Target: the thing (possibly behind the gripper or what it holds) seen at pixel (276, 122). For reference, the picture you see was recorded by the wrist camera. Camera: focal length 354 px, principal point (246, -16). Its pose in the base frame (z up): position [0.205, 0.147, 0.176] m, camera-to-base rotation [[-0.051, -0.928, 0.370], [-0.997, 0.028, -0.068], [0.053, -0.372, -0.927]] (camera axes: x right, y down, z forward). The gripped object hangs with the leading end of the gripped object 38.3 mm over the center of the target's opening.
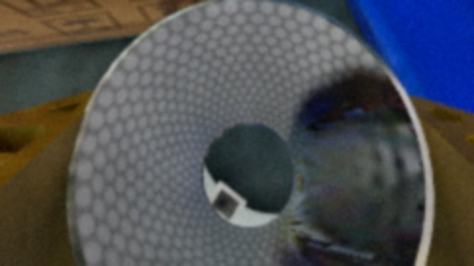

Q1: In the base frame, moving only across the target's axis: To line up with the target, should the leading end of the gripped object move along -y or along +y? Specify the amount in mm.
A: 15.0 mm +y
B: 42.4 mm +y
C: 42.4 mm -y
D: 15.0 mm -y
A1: D

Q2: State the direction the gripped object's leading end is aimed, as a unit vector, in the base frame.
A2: [-0.23, -0.04, -0.97]

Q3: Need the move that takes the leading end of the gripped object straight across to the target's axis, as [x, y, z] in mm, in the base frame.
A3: [14.4, -15.0, 0.0]

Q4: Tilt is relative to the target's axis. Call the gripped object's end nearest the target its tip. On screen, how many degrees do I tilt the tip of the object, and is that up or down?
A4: 13°, up

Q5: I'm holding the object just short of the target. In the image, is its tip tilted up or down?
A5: Down

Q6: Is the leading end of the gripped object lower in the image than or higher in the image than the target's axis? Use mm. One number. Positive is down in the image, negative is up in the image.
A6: +15.2

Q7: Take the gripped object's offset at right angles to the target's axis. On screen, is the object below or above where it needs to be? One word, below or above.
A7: below

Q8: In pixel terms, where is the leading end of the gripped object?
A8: (249, 171)

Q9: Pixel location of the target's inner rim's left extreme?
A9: (192, 122)

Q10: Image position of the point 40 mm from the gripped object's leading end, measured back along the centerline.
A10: (249, 146)

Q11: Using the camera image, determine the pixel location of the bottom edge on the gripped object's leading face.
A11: (249, 235)

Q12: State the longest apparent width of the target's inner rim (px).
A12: 180 px

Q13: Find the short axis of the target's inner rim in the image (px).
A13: 165 px

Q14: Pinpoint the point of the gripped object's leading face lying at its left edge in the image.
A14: (196, 172)

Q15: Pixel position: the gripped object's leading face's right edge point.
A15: (300, 171)

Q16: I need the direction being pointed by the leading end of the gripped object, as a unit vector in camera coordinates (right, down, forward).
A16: [0.00, 0.58, 0.82]

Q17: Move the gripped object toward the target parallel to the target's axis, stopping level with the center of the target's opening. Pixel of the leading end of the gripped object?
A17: (243, 161)

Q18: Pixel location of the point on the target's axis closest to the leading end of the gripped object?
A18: (291, 120)
